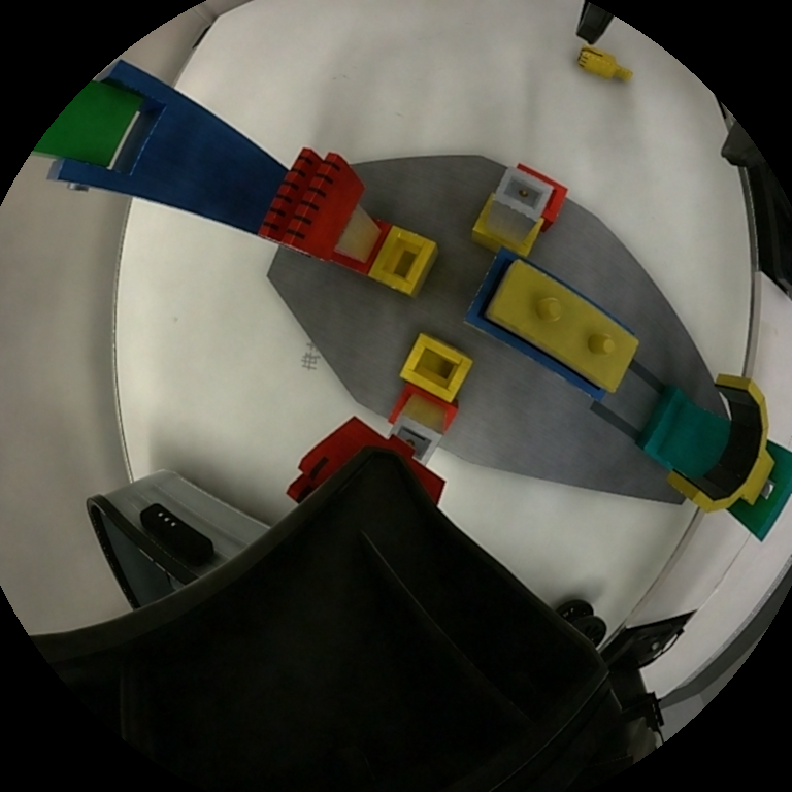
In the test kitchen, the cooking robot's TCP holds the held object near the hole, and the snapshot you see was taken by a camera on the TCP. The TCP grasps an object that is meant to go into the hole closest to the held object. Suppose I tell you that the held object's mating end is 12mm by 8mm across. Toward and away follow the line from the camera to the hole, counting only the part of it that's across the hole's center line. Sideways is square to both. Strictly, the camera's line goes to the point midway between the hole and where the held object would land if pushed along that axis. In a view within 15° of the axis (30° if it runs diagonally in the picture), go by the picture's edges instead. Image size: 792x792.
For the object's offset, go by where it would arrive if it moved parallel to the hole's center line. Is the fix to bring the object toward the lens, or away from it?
Away from the lens, 3 mm.
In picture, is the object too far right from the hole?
No
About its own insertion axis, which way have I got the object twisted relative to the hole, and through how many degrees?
Clockwise, through 6 degrees.
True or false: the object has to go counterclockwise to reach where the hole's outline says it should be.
True.
